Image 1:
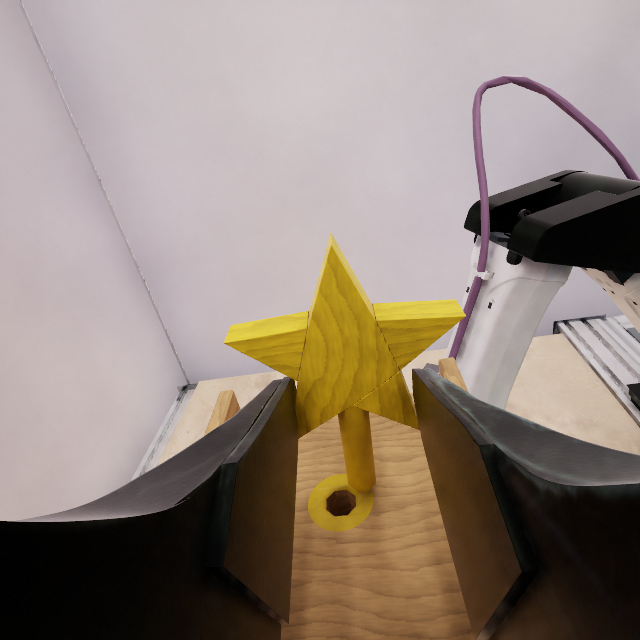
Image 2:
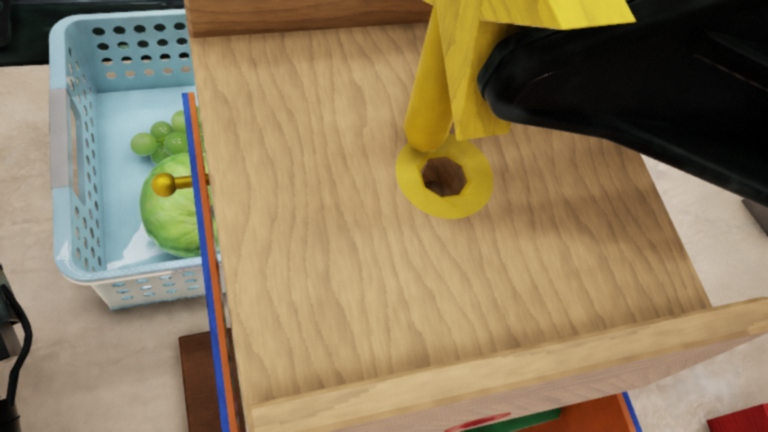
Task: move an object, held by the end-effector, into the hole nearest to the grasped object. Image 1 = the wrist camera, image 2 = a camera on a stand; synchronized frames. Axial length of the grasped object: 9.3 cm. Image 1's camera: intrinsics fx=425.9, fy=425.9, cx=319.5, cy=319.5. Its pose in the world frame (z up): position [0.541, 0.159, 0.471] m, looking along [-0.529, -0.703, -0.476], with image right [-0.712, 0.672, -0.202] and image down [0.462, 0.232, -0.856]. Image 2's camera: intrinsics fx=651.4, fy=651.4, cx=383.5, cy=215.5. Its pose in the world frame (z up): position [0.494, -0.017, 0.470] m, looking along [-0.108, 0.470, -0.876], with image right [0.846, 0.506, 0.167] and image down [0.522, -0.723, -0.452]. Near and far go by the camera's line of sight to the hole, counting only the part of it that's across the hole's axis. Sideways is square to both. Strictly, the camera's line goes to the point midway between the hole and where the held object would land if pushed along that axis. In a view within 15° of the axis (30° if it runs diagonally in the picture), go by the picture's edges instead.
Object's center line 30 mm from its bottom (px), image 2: [450, 47]
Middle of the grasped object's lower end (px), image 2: [423, 138]
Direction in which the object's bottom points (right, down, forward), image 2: [-0.13, 0.51, 0.85]
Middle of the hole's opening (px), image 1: [340, 500]
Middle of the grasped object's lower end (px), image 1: [362, 484]
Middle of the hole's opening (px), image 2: [445, 174]
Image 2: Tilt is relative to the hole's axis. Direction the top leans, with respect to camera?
Away from the camera.
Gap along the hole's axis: 3 mm
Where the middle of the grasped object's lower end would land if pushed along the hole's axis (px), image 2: [420, 145]
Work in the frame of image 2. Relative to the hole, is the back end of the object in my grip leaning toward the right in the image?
No
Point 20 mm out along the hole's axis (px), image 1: [329, 462]
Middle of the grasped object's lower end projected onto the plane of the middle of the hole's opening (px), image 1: [363, 489]
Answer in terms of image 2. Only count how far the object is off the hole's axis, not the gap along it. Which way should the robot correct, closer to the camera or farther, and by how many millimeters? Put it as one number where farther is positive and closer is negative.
-5 mm
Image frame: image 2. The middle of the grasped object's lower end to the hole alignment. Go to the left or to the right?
Right
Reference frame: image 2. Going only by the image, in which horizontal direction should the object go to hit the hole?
Rightward
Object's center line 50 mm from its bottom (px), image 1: [347, 371]
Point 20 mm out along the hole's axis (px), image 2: [468, 126]
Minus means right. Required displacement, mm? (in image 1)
9 mm
